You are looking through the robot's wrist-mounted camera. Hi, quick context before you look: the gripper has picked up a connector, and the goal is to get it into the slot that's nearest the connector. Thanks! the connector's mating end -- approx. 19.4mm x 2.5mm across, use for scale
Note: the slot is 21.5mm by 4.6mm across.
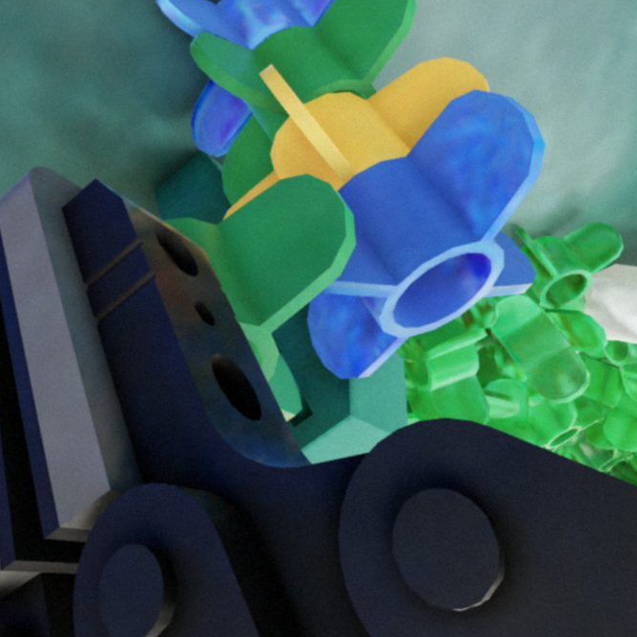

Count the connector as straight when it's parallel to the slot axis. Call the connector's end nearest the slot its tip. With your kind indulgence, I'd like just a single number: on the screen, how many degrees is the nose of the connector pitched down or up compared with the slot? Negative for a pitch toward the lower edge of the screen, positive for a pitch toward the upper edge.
-3°
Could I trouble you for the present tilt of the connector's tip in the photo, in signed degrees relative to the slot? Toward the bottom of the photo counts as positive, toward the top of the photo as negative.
+3°
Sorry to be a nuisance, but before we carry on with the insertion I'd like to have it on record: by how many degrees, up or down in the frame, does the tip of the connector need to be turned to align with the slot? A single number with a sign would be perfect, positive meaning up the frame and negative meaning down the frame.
+3°
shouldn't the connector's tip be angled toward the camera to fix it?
no
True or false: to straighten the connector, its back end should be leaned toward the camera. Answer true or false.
true
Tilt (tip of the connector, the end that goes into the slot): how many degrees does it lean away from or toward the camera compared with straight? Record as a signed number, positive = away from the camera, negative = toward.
-5°
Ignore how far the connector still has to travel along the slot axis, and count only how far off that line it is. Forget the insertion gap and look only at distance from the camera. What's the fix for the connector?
Move it away from the camera.
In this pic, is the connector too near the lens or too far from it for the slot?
Too near
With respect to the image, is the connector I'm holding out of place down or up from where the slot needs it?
down
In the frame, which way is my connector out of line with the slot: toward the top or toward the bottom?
bottom
